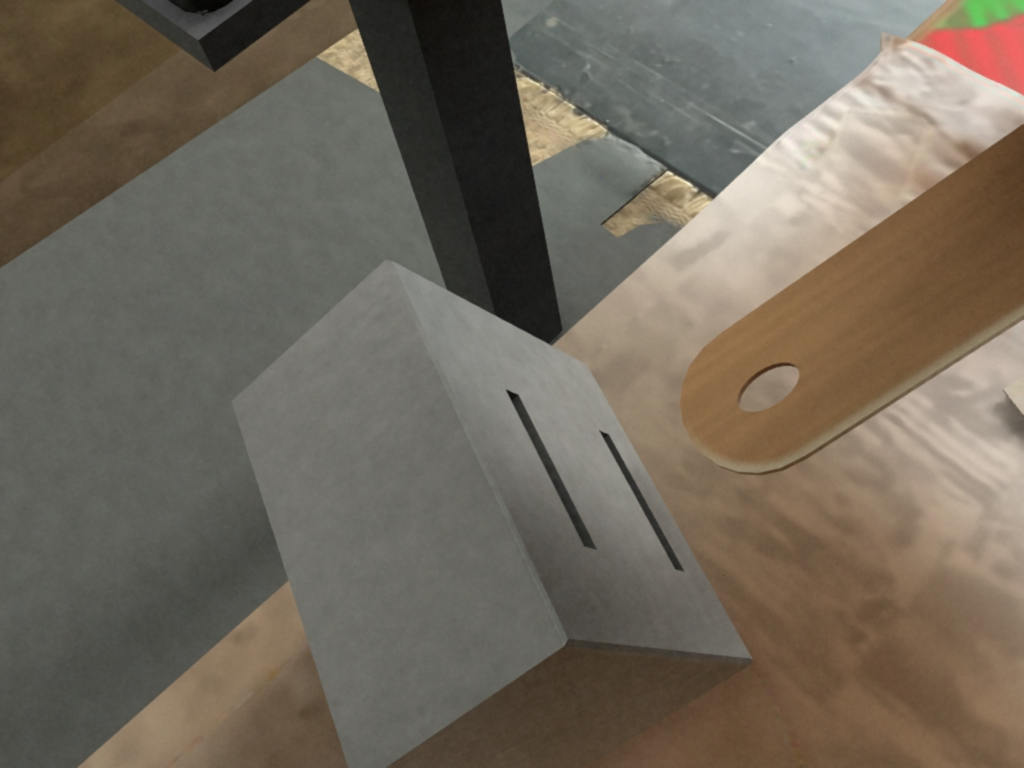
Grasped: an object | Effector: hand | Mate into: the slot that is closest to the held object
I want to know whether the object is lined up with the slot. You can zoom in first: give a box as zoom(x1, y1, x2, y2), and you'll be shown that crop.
zoom(434, 120, 1024, 710)
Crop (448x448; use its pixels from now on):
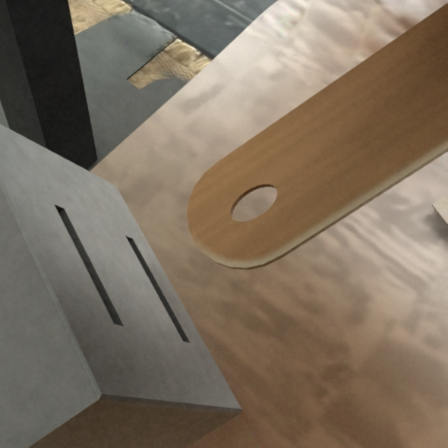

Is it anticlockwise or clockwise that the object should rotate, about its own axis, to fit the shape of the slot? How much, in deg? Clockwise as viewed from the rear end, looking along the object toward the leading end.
1° anticlockwise

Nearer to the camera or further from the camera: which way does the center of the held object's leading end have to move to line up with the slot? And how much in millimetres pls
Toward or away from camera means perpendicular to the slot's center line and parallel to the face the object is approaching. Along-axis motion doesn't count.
1.8 mm nearer

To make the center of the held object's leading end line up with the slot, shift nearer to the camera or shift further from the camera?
Nearer

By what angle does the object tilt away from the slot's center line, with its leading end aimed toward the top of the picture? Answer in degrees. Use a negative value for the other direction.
+2

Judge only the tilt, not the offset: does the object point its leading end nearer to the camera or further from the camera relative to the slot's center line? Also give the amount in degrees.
6° nearer

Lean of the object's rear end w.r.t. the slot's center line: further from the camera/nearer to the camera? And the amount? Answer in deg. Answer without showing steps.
6° further
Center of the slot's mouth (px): (156, 287)
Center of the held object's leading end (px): (195, 243)
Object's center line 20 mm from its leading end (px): (287, 182)
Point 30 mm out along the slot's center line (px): (288, 192)
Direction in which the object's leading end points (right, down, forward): [-0.79, 0.57, 0.23]
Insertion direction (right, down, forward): [-0.73, 0.59, 0.33]
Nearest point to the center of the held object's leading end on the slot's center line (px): (201, 255)
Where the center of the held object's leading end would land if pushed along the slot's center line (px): (151, 275)
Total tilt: 7°
